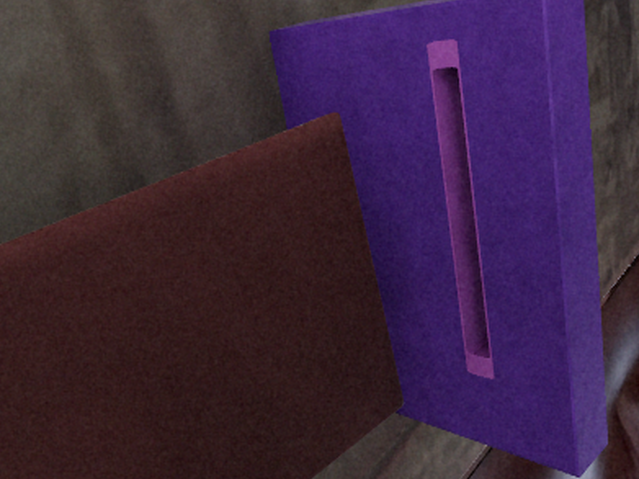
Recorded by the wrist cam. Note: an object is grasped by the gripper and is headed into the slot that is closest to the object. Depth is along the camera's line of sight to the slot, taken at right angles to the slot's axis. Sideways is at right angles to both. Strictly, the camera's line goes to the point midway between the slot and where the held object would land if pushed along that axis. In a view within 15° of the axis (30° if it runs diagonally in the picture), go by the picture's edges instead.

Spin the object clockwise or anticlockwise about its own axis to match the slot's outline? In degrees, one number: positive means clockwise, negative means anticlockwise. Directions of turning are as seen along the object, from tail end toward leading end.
2
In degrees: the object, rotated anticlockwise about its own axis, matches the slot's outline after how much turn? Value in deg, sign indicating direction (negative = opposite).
-2
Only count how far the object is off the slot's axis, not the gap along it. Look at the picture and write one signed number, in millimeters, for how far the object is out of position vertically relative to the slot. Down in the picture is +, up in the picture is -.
-1.7 mm
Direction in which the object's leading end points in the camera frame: [0.74, -0.37, 0.55]
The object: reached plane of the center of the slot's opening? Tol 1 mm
No
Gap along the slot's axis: 32.4 mm
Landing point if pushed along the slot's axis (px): x=458, y=215
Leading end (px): x=373, y=266
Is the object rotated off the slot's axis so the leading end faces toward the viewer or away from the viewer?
Toward
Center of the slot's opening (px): x=462, y=221
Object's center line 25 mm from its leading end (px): x=289, y=317
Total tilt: 2°
